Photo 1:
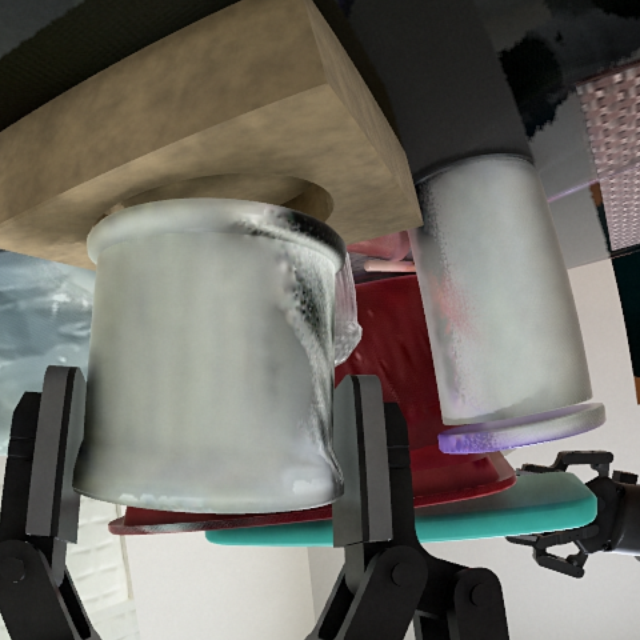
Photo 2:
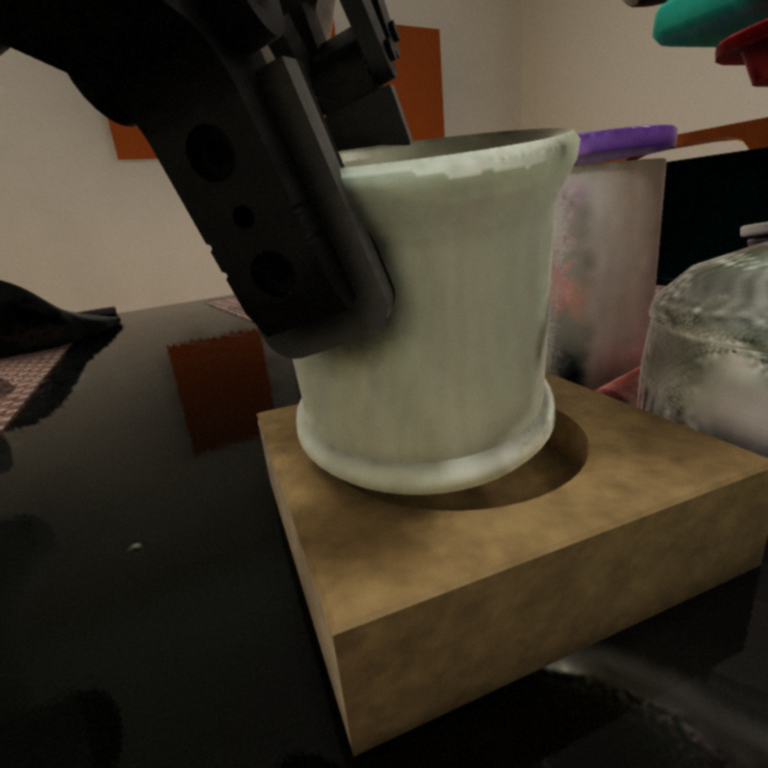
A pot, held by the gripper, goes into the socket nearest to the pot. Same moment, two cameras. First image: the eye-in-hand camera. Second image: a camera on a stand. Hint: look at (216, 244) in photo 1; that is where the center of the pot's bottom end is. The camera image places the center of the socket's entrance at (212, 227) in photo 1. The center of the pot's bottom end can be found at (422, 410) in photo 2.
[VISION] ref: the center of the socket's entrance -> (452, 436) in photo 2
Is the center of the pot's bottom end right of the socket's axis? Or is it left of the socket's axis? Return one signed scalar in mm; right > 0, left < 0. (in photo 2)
-7.4
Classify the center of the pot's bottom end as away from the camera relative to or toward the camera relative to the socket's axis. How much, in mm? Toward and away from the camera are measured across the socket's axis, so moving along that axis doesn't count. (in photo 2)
away, 0.6 mm
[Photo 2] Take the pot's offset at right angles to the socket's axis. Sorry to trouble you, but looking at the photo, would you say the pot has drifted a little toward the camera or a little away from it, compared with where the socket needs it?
away
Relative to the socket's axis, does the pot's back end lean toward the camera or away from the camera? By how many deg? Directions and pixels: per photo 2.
toward, 10 degrees
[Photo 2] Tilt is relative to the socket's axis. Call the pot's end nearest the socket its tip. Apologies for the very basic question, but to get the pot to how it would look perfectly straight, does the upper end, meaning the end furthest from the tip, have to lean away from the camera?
Yes
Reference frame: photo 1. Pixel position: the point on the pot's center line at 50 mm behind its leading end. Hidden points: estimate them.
(207, 445)
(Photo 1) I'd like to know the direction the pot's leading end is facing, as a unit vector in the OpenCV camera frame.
[0.05, -0.99, 0.16]
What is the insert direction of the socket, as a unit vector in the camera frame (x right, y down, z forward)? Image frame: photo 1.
[-0.13, -0.98, 0.17]
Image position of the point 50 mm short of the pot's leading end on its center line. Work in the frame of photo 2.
(405, 208)
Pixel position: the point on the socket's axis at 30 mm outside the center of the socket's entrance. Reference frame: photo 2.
(446, 323)
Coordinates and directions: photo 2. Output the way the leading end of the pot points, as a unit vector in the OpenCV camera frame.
[0.11, 0.86, 0.49]
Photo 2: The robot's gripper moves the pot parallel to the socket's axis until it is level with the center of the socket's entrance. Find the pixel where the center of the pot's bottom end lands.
(424, 436)
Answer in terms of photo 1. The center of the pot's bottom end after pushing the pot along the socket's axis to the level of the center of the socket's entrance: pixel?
(212, 217)
